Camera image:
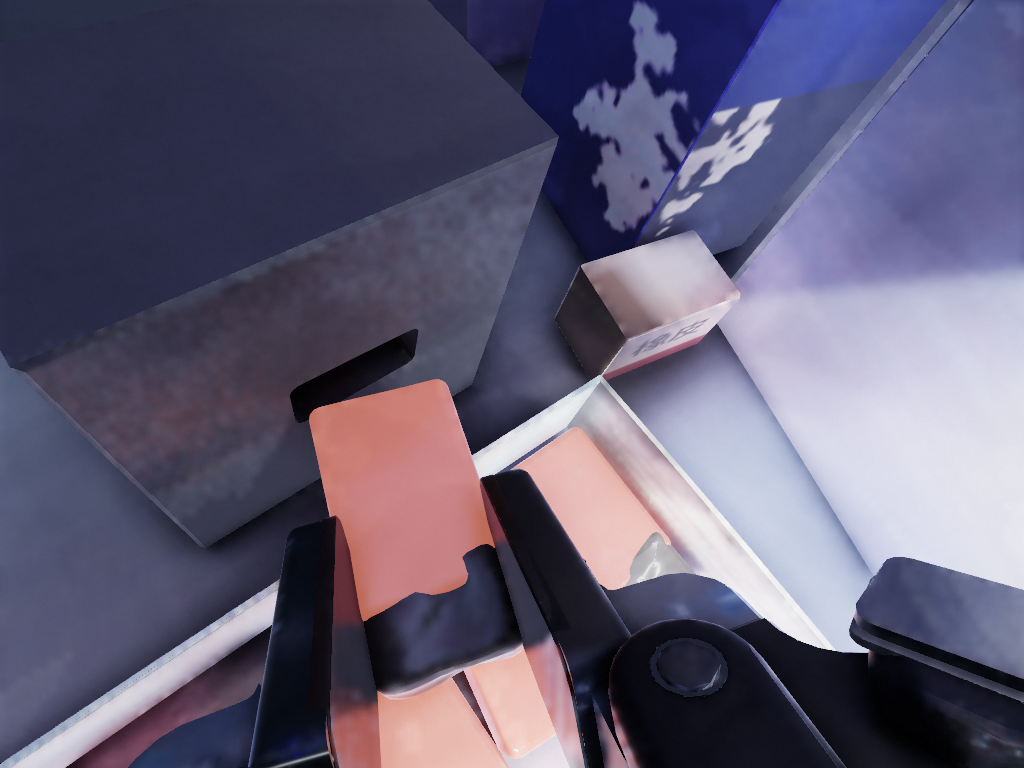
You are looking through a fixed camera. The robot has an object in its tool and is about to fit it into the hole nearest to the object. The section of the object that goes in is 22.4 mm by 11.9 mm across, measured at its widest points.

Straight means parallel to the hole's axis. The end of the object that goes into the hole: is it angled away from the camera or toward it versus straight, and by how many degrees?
Away from the camera, 10.7°
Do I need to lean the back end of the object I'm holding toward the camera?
No.
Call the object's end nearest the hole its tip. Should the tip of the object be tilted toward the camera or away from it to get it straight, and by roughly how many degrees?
Toward the camera, 10.7°
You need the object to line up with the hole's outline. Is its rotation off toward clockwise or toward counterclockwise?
It's off toward counterclockwise.
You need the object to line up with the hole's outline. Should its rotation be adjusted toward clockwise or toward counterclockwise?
It should be adjusted toward clockwise.
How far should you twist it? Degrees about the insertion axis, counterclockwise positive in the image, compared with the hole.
-7.4
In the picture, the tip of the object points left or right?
right
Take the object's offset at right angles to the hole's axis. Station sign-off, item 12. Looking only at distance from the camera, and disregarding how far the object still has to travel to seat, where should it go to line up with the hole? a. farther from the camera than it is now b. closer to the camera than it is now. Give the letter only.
b
